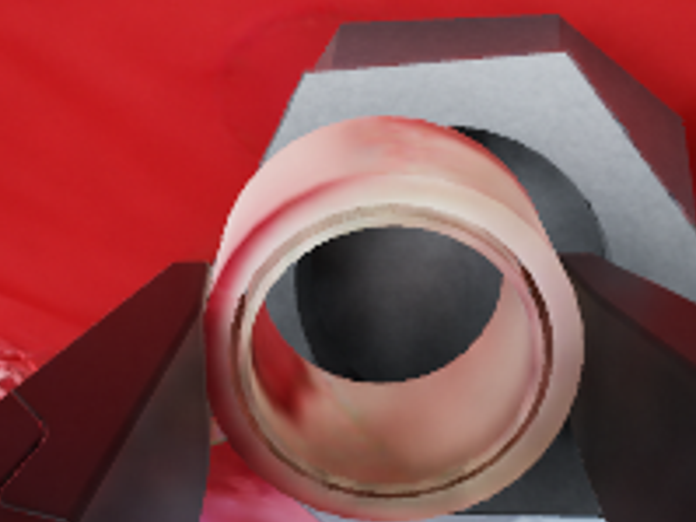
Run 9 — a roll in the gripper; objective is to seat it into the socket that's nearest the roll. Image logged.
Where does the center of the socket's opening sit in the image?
(449, 286)
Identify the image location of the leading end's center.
(381, 271)
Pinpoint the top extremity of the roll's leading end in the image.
(383, 114)
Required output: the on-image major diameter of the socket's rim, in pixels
331 px
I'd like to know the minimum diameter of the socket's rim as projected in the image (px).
313 px
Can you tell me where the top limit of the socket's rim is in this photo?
(449, 125)
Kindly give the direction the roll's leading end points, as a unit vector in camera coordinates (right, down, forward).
[0.07, -0.27, 0.96]
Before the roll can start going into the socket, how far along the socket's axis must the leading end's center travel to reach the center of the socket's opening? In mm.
Can't tell exactly when looking along the axis: probably 0 to 10 mm. A look from the side would help.
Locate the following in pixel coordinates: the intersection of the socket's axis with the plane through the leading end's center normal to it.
(445, 300)
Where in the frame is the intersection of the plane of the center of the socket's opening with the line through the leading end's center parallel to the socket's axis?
(388, 259)
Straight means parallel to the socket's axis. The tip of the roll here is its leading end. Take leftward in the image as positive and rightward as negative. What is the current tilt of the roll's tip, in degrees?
9°
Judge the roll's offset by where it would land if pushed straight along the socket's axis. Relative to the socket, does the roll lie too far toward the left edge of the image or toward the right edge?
It lies too far toward the left edge.
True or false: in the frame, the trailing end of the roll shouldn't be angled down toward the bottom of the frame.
True
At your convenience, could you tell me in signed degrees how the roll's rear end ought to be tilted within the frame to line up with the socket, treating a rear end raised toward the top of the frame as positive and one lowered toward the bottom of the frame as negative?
+16°
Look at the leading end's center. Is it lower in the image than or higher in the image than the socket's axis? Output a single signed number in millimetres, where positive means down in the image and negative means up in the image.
-2.8
